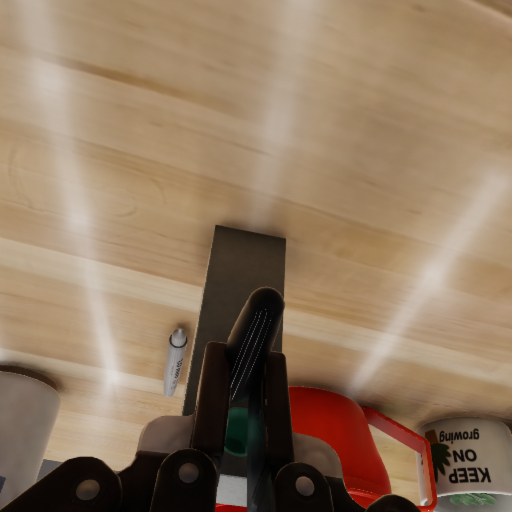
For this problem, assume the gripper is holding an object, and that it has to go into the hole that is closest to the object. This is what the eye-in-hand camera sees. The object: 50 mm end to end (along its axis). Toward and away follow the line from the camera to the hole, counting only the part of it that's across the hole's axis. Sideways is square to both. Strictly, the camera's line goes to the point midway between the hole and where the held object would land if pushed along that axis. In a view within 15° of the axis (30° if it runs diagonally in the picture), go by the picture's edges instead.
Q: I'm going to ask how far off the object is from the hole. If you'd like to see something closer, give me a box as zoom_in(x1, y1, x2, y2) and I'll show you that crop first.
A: zoom_in(140, 230, 370, 460)
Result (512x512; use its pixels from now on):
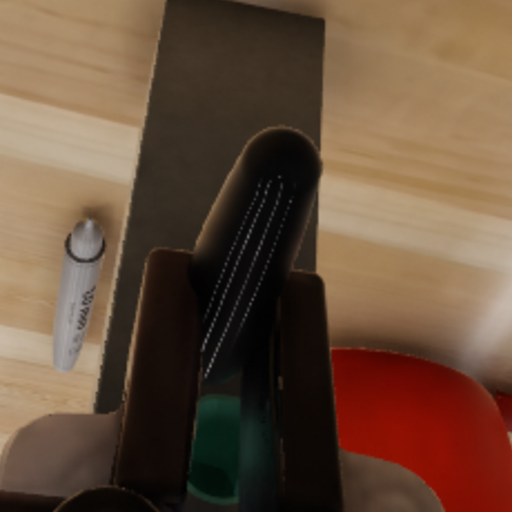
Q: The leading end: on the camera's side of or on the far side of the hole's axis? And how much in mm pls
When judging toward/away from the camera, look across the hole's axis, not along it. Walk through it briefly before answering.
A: Leading end at (208, 344), hole at (225, 445)
Gap along the axis ≈ 21.4 mm
Pushed straight in, it lands at (184, 400)
Its miss has a component of 20.7 px away from the camera
Scale that way ≈ 6.35 px/mm
Offset = 20.7 / 6.35 = 3.3 mm
So: 3.3 mm to the far side
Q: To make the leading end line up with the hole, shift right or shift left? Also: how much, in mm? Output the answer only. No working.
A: 8.6 mm right
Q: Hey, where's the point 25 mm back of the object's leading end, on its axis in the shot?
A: (242, 260)
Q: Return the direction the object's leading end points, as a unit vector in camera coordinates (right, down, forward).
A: [-0.21, 0.62, 0.75]
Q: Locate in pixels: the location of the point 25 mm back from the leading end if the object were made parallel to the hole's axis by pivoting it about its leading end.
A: (243, 261)
